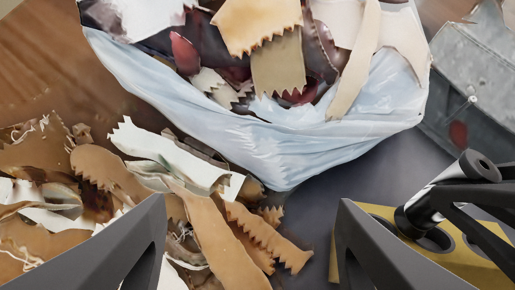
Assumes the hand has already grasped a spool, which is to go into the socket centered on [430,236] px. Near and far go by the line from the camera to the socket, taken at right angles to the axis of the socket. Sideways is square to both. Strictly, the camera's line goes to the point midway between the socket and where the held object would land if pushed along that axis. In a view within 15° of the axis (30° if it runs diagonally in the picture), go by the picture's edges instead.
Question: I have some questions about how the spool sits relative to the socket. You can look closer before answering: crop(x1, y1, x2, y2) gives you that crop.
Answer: crop(285, 60, 515, 290)
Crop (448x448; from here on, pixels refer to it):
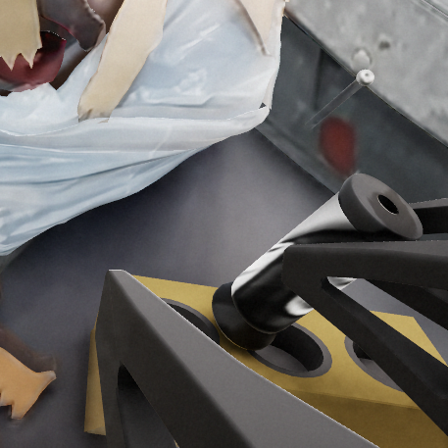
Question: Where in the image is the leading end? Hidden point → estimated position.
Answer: x=238, y=319
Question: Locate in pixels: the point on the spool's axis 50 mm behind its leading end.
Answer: x=323, y=255
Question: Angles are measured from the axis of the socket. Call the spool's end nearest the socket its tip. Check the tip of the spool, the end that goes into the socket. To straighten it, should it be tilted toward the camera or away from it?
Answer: Toward the camera
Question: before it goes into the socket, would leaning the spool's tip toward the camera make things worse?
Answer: no
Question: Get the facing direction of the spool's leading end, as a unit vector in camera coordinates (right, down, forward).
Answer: [-0.34, 0.62, 0.71]
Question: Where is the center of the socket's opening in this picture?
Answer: x=282, y=343
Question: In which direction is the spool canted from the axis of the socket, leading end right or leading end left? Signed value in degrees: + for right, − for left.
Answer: -22
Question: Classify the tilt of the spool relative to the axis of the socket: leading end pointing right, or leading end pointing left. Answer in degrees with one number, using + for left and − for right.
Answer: 22
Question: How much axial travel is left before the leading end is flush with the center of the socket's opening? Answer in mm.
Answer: 6.5 mm
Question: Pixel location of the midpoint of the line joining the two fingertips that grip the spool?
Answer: x=301, y=246
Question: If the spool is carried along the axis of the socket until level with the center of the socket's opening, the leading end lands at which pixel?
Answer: x=234, y=331
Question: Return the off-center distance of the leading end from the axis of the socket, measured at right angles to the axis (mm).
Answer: 19.5 mm
